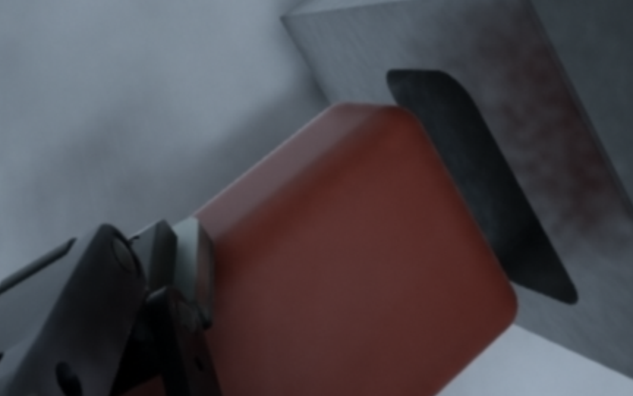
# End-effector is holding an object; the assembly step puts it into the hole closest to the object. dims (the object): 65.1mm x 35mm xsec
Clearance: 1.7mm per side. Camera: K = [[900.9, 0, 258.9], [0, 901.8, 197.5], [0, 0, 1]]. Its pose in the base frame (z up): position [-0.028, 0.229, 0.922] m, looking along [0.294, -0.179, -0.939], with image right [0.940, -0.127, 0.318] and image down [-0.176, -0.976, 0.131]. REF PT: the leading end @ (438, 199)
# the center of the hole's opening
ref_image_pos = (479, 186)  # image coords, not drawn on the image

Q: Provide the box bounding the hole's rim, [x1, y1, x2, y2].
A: [376, 68, 589, 312]

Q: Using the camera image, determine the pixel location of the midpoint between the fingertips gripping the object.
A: (255, 348)

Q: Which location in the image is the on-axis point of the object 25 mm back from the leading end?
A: (364, 263)

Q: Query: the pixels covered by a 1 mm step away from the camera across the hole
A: 1.6

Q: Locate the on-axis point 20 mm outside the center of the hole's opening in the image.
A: (417, 235)

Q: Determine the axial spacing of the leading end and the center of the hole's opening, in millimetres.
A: 10.1 mm

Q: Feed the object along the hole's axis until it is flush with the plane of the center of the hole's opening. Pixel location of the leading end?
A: (469, 175)

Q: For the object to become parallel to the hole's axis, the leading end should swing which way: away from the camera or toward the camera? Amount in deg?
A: Toward, 3.4°

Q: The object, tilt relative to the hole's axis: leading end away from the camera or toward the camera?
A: Away

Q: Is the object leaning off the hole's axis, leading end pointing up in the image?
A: Yes

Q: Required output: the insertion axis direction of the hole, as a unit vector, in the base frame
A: [0.90, 0.44, 0.00]

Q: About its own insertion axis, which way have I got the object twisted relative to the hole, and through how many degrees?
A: Clockwise, through 2.6 degrees.

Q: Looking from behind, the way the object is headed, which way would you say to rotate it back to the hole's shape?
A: Counterclockwise.

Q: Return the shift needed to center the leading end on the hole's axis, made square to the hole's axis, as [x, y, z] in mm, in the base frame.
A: [1.4, -2.9, 1.6]

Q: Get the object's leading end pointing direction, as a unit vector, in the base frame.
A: [0.89, 0.45, -0.07]
